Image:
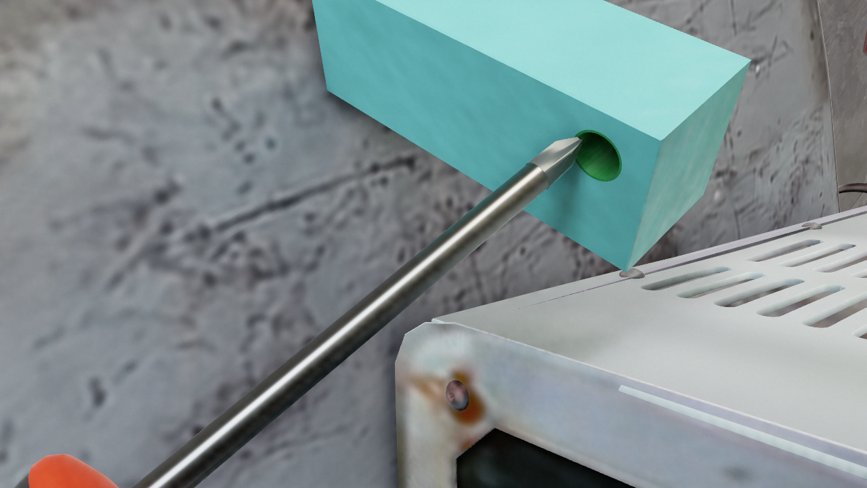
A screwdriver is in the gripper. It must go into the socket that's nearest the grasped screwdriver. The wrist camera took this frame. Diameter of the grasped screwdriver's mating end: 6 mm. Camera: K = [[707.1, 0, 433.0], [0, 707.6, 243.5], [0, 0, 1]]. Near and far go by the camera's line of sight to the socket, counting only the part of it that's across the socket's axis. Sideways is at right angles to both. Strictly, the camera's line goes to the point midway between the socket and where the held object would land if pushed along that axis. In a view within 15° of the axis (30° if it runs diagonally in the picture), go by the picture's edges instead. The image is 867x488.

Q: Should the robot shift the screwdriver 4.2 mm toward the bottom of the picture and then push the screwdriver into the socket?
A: No. Swing the screwdriver's back end 8° to the near side, pivoting on its leading end. Then make that move, and slide it straight in.
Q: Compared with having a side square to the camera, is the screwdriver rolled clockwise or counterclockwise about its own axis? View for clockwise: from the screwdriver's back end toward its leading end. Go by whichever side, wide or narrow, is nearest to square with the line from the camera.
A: Counterclockwise
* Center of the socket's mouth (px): (596, 156)
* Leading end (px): (579, 140)
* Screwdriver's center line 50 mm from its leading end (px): (381, 306)
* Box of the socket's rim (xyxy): [574, 132, 619, 179]
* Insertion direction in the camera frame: [0.69, -0.55, 0.47]
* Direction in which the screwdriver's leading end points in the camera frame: [0.73, -0.59, 0.35]
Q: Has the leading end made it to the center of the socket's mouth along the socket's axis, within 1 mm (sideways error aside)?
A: Yes
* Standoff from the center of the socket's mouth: 0.6 mm
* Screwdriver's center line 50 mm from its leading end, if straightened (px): (389, 296)
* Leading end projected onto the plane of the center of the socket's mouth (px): (581, 139)
